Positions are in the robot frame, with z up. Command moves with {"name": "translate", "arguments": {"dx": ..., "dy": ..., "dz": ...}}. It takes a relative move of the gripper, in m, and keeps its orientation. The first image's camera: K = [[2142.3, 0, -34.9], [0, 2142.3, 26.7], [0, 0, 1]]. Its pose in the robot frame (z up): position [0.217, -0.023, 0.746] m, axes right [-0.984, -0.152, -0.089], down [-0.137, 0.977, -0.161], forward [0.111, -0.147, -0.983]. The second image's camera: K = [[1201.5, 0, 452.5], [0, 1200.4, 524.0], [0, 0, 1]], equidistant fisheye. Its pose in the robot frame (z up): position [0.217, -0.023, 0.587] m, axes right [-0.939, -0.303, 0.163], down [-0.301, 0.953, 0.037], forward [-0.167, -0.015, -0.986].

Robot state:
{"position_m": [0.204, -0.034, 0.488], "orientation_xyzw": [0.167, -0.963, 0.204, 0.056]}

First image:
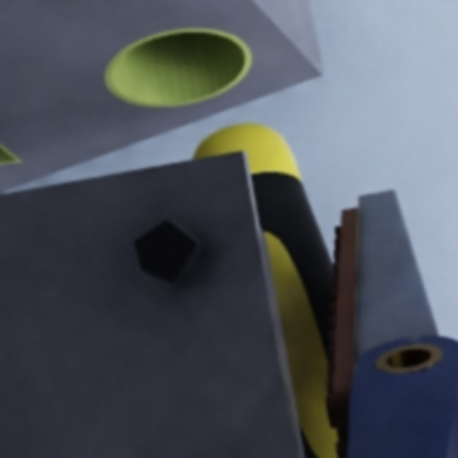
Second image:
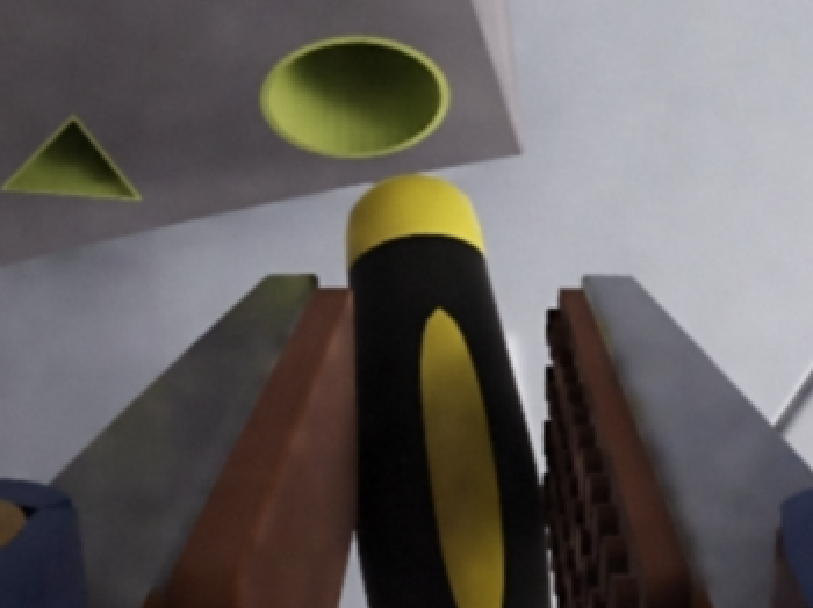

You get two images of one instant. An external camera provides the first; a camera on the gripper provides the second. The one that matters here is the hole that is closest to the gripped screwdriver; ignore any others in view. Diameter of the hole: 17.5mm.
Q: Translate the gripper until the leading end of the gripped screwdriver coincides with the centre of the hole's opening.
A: {"name": "translate", "arguments": {"dx": 0.008, "dy": -0.008, "dz": 0.001}}
